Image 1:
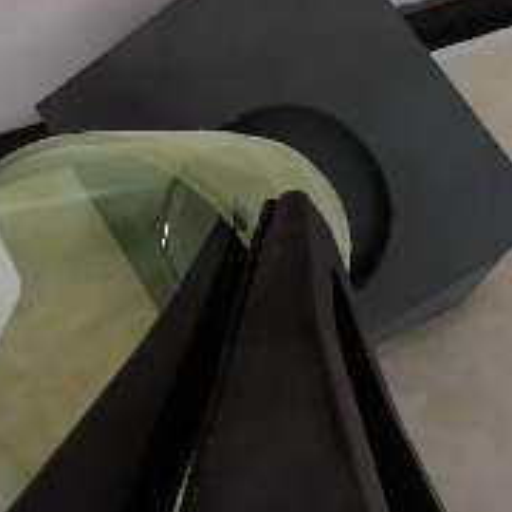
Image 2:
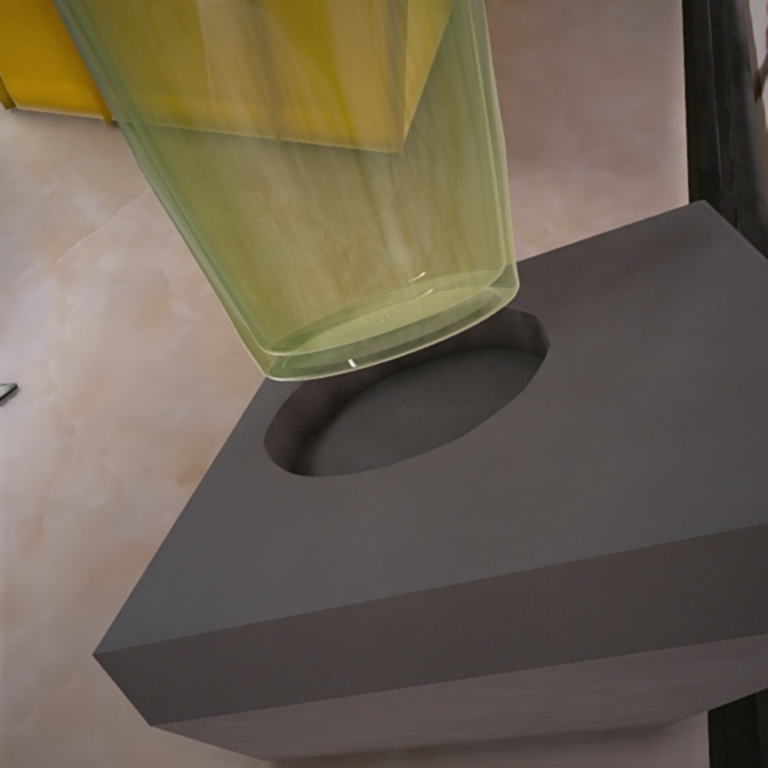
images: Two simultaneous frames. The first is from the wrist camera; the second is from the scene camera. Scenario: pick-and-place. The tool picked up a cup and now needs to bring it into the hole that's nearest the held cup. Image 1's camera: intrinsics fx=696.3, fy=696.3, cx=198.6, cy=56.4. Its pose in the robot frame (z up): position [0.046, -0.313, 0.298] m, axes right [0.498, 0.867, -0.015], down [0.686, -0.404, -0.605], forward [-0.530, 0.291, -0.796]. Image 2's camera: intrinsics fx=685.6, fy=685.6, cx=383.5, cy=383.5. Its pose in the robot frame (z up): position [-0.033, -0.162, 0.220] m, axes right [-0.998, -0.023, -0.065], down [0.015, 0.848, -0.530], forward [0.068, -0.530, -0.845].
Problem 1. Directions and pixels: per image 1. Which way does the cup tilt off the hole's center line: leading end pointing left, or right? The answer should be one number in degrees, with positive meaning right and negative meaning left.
+9

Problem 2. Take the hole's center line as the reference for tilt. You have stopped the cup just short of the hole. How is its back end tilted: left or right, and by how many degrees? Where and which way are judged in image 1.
Left, 9°

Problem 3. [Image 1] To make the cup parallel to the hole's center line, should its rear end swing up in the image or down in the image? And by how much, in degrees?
4 degrees up

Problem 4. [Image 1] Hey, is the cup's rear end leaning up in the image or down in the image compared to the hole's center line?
Down

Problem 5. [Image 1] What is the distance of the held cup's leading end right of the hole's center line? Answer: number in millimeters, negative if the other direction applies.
-8.5

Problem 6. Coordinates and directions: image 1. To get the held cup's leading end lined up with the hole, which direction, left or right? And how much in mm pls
8.5 mm right

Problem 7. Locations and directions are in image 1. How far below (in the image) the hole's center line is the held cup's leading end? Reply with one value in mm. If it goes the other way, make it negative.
+7.2

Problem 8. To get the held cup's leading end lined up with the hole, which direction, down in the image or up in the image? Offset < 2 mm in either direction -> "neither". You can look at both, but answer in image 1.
Up
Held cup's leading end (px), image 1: [252, 234]
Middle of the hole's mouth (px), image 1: [283, 208]
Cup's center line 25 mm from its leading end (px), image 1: [221, 257]
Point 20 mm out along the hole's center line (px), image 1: [273, 219]
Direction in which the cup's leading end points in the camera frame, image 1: [0.42, -0.02, 0.91]
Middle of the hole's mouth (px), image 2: [401, 380]
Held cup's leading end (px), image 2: [390, 330]
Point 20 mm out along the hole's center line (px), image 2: [366, 302]
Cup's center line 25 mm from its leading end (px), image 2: [354, 226]
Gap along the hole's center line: 8.1 mm
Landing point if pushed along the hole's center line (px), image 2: [402, 360]
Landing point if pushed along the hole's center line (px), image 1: [257, 230]
